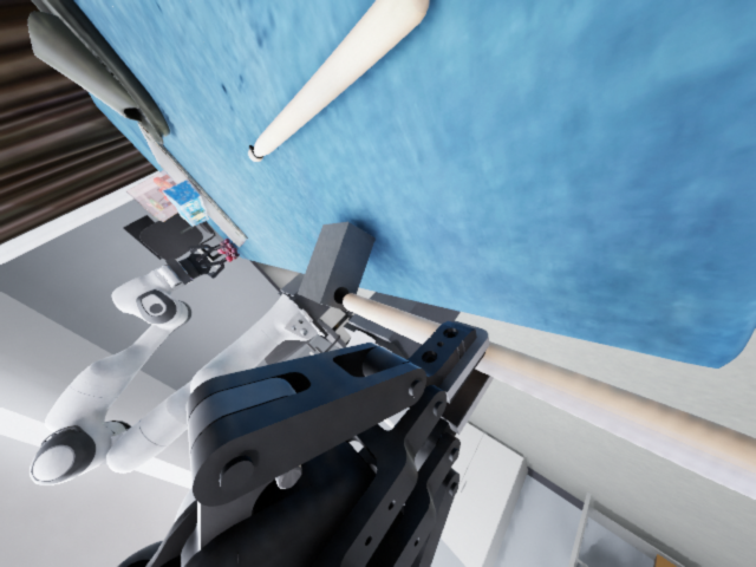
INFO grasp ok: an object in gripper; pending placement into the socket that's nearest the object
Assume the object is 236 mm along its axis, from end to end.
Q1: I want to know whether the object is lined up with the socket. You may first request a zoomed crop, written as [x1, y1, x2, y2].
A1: [300, 230, 420, 350]
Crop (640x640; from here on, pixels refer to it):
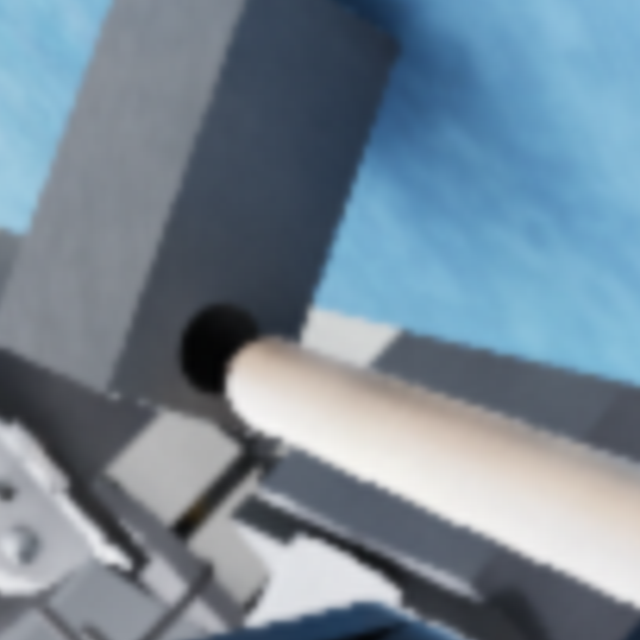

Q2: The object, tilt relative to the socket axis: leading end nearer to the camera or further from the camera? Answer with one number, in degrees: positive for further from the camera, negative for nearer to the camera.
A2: 0

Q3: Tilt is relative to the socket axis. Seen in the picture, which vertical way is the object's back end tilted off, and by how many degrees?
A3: Down, 2°

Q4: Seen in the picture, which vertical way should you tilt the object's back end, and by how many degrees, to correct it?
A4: Up, 2°

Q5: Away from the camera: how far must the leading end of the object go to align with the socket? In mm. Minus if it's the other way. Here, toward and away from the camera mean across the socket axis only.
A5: -5

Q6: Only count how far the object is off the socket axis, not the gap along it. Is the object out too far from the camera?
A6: Yes

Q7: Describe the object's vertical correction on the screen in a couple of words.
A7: Move it up

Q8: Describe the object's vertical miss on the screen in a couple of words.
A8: Too far down

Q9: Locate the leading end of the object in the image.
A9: (255, 375)

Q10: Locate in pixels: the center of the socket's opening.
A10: (221, 349)

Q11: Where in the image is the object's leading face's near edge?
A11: (225, 365)

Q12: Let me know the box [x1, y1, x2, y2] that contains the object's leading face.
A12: [222, 339, 286, 412]

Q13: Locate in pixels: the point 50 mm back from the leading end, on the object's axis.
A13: (450, 456)

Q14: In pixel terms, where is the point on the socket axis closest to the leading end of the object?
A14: (237, 354)

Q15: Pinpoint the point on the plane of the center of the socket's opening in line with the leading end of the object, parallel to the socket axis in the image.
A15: (238, 370)

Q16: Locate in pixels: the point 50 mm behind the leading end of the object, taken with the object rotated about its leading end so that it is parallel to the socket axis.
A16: (455, 445)
